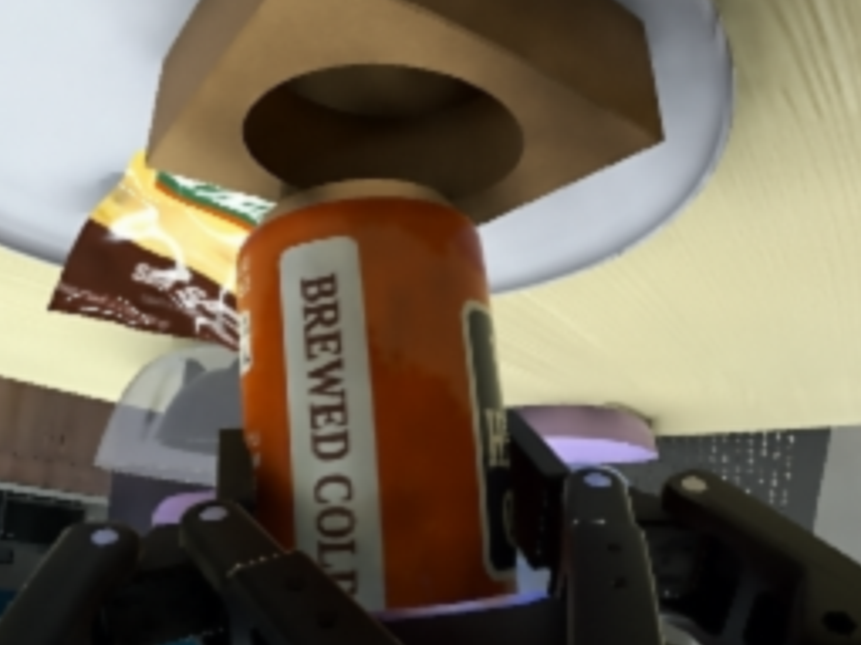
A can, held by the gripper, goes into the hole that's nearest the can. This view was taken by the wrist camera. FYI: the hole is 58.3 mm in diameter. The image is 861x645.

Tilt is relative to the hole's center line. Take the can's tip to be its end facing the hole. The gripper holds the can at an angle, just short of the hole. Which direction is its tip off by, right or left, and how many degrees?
Left, 9 degrees
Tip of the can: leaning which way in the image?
Left
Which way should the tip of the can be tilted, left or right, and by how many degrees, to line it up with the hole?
Right, 9 degrees
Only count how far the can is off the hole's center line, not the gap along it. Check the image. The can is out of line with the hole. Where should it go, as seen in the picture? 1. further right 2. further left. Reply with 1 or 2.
1
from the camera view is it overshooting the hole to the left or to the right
to the left
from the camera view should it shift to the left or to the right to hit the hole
to the right
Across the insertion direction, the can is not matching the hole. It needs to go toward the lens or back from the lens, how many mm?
Toward the lens, 26.6 mm.
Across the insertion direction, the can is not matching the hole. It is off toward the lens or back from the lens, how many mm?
Back from the lens, 26.6 mm.
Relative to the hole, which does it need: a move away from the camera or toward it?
toward
